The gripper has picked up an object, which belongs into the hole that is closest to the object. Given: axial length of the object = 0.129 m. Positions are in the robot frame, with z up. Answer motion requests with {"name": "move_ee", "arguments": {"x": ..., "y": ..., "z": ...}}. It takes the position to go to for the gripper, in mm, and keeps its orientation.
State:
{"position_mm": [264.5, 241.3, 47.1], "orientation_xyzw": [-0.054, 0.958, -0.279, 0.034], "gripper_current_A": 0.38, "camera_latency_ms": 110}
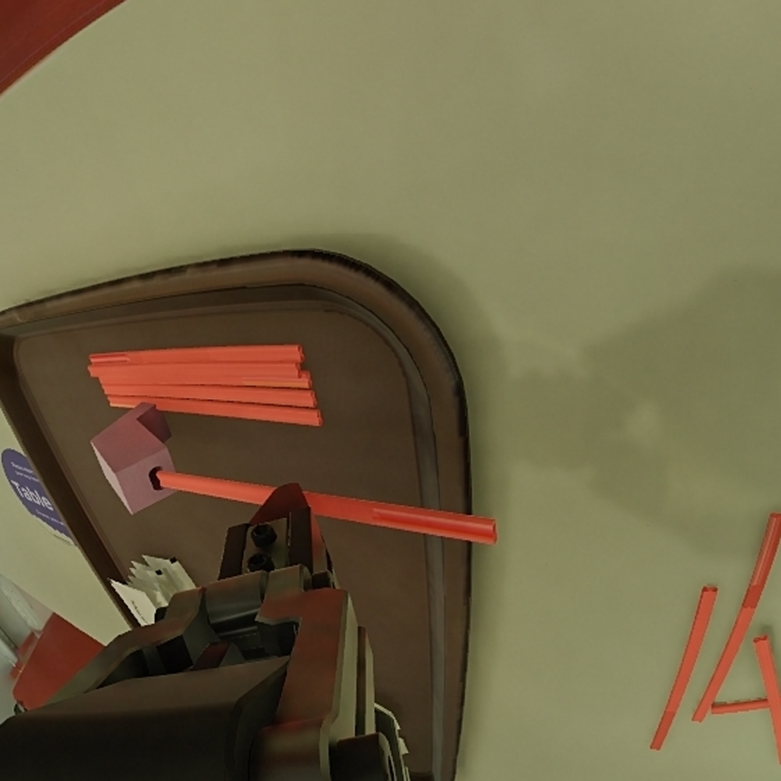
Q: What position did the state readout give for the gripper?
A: [264.5, 241.3, 47.1]
